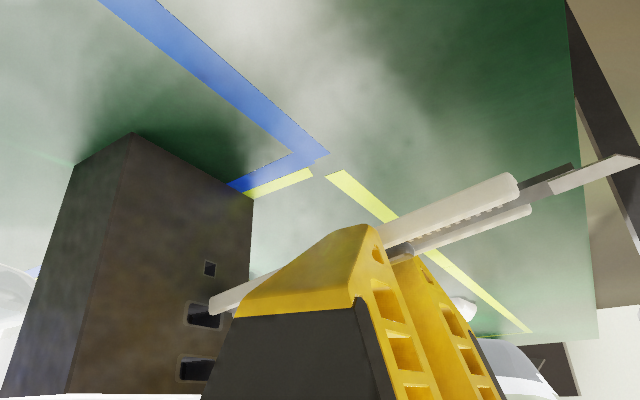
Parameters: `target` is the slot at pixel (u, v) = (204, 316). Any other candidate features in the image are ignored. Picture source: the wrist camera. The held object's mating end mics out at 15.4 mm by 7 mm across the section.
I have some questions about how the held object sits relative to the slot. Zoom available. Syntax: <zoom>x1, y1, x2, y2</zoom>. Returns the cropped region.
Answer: <zoom>150, 250, 250, 350</zoom>
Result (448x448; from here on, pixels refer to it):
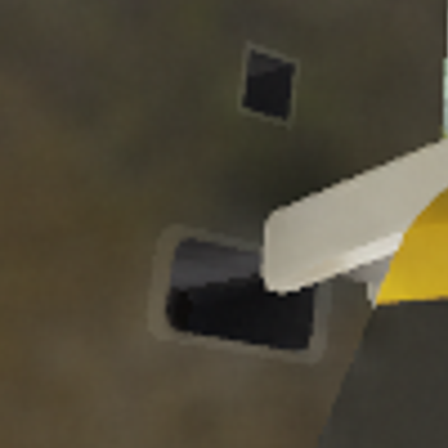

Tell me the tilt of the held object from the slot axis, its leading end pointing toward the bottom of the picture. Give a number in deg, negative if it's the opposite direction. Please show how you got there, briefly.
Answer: Leading end at [326, 266]
10 mm back along its center line: [401, 237]
If it were straight, that would be at [409, 250]
The difference has a component of 14.4 px toward the top of the picture
At about 11.87 px/mm, that's 14.4 / 11.87 = 1.2 mm
Its rear end leans asin(1.2 / 10) = 7° that way, so its leading end points toward the bottom of the picture
Final answer: 7

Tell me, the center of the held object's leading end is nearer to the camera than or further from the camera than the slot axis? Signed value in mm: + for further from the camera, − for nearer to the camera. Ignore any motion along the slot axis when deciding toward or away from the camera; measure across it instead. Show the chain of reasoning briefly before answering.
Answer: Leading end at [326, 266], slot at [244, 296]
Gap along the axis ≈ 2.1 mm
Pushed straight in, it lands at [310, 269]
Its miss has a component of 68.6 px further from the camera
Scale that way ≈ 8.77 px/mm
Offset = 68.6 / 8.77 = 7.8 mm
Final answer: 7.8

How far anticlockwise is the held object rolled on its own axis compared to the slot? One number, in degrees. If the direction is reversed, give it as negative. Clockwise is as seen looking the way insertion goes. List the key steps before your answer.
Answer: Across its leading end, its midline runs from [325, 305] to [328, 228]
Matched to the slot, that would run from [325, 306] to [328, 227]
So it's rolled about 1° clockwise
Final answer: -1

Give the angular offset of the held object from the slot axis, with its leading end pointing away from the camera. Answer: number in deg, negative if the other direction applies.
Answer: 3

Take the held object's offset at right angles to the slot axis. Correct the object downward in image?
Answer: Yes

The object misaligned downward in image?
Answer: No

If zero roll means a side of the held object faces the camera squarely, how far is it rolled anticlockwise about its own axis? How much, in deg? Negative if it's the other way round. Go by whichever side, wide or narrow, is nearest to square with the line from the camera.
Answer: -26
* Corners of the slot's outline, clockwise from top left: [176, 234], [318, 267], [309, 354], [163, 328]
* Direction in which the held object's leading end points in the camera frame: [-0.77, 0.39, 0.50]
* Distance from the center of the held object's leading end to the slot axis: 7.9 mm
